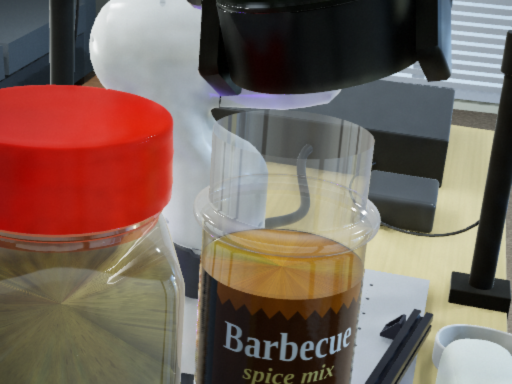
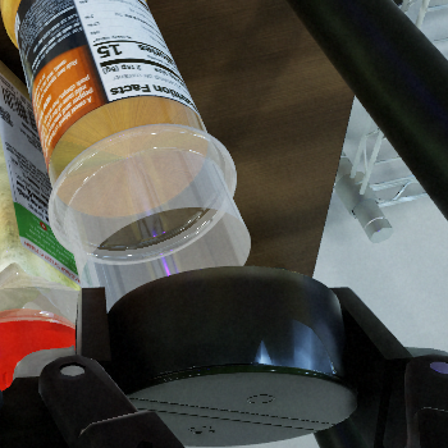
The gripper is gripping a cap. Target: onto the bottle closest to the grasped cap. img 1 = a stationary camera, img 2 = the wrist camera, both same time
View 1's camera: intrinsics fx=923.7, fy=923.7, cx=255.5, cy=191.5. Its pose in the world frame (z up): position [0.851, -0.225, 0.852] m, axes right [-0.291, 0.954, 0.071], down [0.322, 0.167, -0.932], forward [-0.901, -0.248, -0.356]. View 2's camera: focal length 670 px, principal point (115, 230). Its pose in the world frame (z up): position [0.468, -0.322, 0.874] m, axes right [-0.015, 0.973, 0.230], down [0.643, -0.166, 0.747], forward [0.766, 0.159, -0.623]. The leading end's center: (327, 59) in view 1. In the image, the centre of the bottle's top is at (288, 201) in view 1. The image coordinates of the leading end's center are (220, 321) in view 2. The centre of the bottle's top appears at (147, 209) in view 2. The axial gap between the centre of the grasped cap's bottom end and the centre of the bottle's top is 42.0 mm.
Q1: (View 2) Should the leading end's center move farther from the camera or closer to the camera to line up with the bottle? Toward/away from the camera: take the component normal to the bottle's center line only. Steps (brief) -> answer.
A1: View 2: leading end at (220, 321), bottle at (147, 209)
View 1: leading end at (327, 59), bottle at (288, 201)
Let g be the gap along the axis, d the offset away from view 2's camera, and s the offset to the right in view 2
s ≈ 7.5 mm
In view 2 it looks 30.9 mm out along the axis: 0.77 g + 0.63 d - 0.02 s = 30.9
In view 1 it looks 40.1 mm out along the axis: 0.93 g - 0.36 d + 0.03 s = 40.1
Solving: g = 42.1 mm, d = -2.1 mm
Answer: farther

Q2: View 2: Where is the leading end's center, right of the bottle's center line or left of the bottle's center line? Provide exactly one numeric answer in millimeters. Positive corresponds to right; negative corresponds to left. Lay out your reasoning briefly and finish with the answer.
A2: Leading end at (220, 321), bottle at (147, 209)
Gap along the axis ≈ 42.0 mm
Pushed straight on, it lands at (170, 195)
Its miss has a component of 27.1 px right
Scale that way ≈ 3.6 px/mm
Offset = 27.1 / 3.6 = 7.5 mm
Answer: 7.5

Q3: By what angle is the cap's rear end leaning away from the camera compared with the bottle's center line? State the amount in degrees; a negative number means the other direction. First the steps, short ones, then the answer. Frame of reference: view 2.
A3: If it were straight, the cap would be seen about 62° from end-on
It's seen about 66° from end-on
Its rear end leans 66 - 62 = 4° farther from the camera, so its leading end points closer to the camera
Answer: 4

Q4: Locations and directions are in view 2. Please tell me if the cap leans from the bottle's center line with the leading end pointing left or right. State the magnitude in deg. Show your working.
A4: Leading end at (220, 321)
20 mm back along its center line: (228, 403)
If it were straight, that would be at (250, 397)
The difference has a component of 22.3 px left
At about 4.55 px/mm, that's 22.3 / 4.55 = 4.9 mm
Its rear end leans asin(4.9 / 20) = 14° that way, so its leading end points right
Answer: right, 14 deg
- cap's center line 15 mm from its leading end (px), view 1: (319, 6)
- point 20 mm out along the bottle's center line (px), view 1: (294, 135)
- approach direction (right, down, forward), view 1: [-0.07, 0.93, 0.36]
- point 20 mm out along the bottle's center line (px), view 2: (166, 264)
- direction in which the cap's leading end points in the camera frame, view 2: [-0.01, -0.85, 0.53]
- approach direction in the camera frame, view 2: [-0.23, -0.75, 0.62]
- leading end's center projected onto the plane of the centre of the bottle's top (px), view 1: (313, 200)

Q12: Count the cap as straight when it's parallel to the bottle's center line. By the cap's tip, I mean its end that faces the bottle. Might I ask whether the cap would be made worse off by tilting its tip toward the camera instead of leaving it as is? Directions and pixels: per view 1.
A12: No

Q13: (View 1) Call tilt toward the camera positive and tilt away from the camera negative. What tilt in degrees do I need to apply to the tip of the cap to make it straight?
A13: +5°
